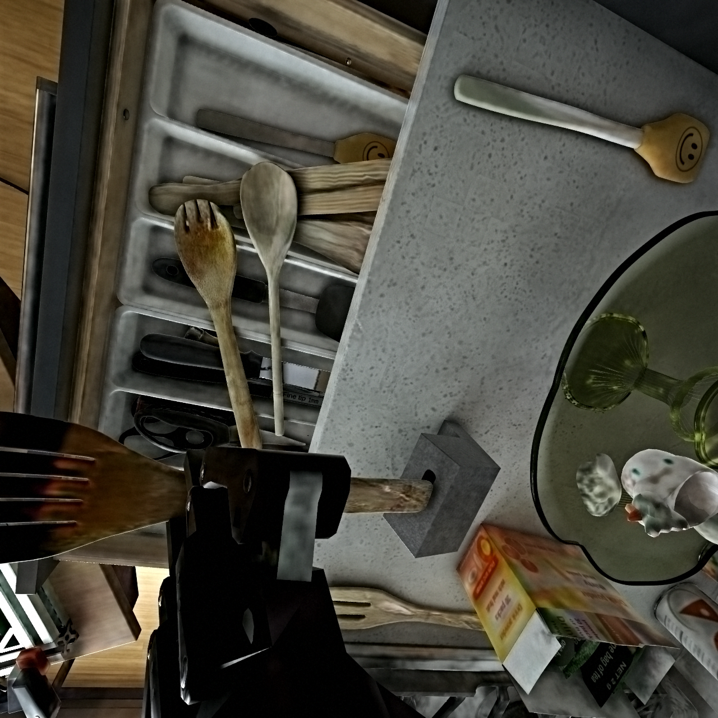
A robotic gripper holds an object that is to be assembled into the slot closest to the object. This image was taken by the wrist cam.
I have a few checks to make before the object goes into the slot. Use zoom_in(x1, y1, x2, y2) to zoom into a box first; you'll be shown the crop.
zoom_in(340, 430, 480, 570)
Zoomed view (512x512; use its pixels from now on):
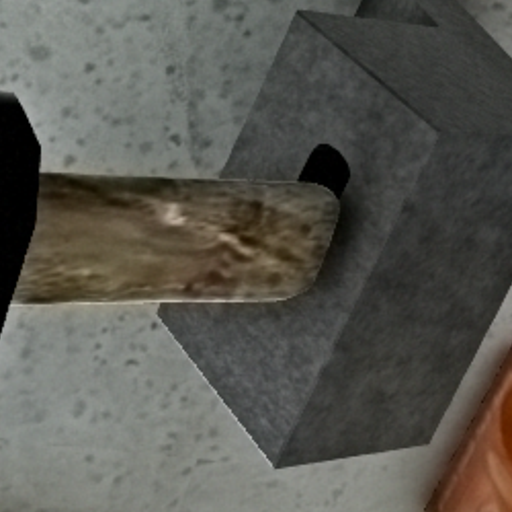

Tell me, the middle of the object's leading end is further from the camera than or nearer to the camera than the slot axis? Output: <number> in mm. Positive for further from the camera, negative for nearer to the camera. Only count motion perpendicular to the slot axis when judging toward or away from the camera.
-6

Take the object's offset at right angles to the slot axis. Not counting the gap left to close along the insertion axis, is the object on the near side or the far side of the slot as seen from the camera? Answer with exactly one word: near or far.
near

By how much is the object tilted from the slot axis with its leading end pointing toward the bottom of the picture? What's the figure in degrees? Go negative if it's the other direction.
0.8

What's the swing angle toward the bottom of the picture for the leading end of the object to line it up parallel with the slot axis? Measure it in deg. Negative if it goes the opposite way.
-0.8

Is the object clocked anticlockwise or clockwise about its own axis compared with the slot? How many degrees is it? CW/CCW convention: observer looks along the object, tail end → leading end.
Anticlockwise, 7.1°

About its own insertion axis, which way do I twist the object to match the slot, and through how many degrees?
Clockwise, through 7.1 degrees.

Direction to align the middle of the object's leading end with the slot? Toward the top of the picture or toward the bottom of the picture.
Up

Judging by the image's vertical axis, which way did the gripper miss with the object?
Down

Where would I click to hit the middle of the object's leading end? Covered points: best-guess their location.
(324, 241)

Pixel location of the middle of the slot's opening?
(307, 211)

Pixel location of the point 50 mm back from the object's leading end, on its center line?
(146, 240)

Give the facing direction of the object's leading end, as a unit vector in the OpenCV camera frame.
[0.78, 0.22, 0.58]

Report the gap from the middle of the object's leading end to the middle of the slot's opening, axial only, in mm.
2 mm

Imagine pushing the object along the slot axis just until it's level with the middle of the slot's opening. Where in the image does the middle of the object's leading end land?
(331, 241)

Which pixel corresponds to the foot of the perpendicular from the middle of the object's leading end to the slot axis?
(300, 211)
